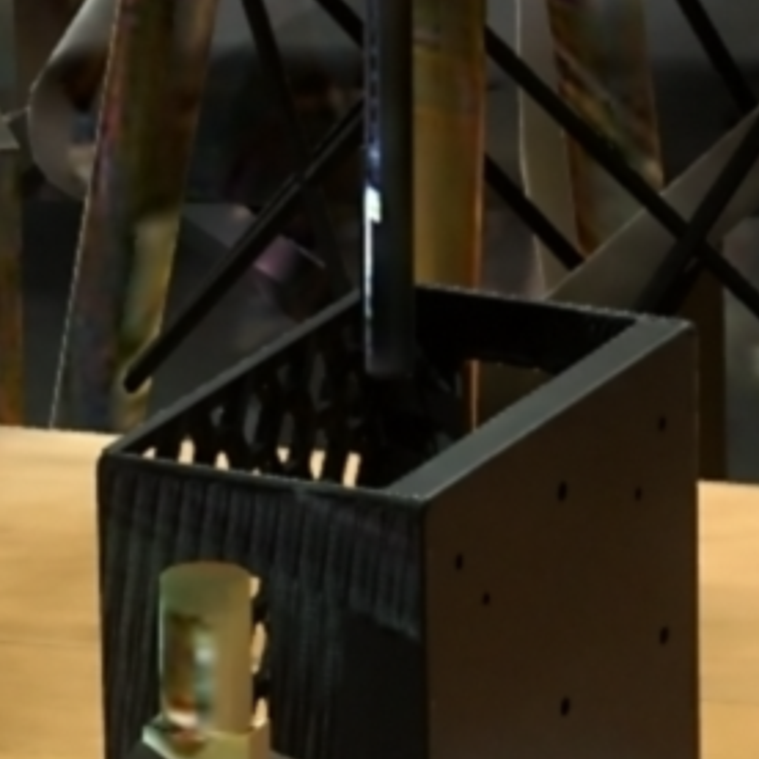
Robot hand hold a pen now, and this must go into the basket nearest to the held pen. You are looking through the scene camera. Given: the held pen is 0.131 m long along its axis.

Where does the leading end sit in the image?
[390, 375]
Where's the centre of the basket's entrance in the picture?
[385, 385]
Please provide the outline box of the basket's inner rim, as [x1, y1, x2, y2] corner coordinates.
[118, 283, 642, 493]
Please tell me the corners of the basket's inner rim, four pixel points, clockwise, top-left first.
[118, 452], [387, 283], [642, 320], [382, 493]
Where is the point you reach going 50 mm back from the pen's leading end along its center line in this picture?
[389, 147]
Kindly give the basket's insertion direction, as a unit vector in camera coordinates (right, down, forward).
[0.01, 0.94, 0.35]
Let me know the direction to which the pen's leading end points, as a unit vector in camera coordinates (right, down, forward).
[0.00, 0.98, 0.20]
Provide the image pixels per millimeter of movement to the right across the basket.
4.6
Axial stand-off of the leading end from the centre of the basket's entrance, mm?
1.1 mm
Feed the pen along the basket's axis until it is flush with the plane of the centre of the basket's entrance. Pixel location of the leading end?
[390, 380]
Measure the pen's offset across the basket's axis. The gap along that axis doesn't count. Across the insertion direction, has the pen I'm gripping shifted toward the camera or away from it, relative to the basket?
It has shifted away from the camera.
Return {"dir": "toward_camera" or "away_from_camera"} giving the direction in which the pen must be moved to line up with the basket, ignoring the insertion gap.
{"dir": "toward_camera"}
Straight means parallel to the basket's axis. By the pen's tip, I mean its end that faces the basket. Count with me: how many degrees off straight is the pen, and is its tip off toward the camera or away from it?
9 degrees, toward the camera.
